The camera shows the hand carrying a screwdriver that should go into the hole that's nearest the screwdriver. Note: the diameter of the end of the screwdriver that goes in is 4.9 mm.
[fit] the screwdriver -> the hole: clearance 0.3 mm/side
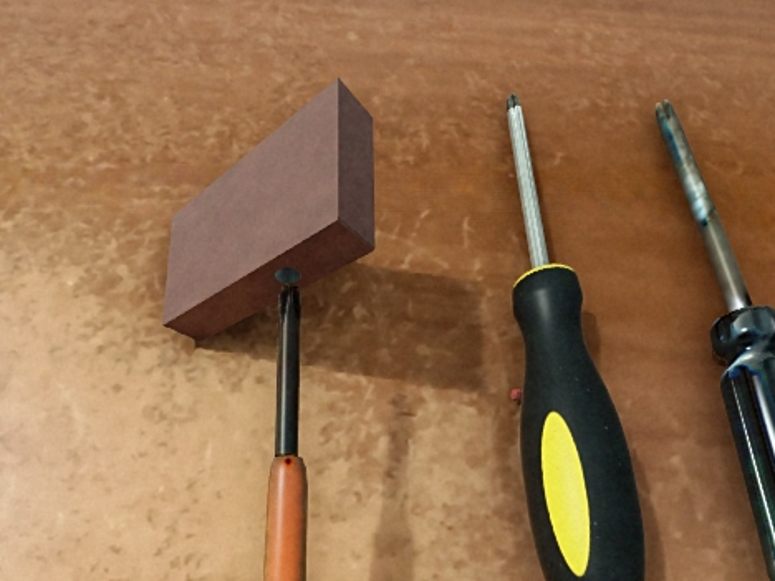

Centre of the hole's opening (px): [287, 275]
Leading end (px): [290, 285]
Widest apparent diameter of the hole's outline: 25 px
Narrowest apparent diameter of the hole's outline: 15 px
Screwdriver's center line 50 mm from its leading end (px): [283, 520]
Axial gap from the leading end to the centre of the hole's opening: 4.0 mm
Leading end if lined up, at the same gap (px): [287, 291]
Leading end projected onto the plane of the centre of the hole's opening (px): [290, 269]

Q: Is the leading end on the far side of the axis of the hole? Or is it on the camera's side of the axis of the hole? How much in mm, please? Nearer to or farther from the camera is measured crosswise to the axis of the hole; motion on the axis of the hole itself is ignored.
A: Camera's side, 2.2 mm

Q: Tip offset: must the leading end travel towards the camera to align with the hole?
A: No

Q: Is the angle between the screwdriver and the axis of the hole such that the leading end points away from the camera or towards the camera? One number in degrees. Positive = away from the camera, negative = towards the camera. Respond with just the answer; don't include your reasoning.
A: -6

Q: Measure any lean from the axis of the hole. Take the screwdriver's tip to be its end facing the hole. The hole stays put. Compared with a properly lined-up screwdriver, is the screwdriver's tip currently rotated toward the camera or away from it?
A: The tip is rotated 6° toward the camera.
